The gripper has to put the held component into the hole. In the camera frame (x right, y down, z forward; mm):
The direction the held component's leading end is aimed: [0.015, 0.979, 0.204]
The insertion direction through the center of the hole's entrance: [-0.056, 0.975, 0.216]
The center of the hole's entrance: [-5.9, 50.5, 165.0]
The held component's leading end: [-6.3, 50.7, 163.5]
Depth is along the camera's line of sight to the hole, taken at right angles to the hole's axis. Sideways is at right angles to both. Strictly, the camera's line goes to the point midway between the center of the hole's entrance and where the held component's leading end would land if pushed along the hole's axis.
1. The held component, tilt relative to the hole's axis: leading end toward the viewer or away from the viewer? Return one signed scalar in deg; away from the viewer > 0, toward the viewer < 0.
-1
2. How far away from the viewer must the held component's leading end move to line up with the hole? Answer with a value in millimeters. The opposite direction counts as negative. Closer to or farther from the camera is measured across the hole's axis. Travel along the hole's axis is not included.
2
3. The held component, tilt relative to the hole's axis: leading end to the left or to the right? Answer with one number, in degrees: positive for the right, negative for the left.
4
